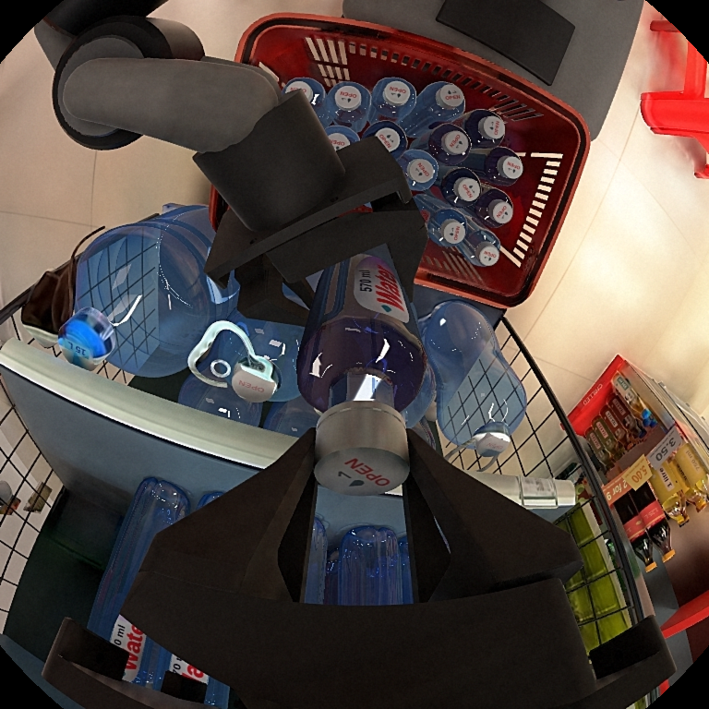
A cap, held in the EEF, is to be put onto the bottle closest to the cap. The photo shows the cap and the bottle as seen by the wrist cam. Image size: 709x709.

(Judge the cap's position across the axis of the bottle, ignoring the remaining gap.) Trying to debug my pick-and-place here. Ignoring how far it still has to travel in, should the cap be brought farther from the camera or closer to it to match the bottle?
Farther
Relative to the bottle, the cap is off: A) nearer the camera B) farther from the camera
A
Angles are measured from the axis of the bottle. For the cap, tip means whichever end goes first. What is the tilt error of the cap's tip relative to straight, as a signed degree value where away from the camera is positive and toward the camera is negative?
-2°
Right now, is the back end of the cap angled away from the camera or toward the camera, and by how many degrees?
Away from the camera, 2 degrees
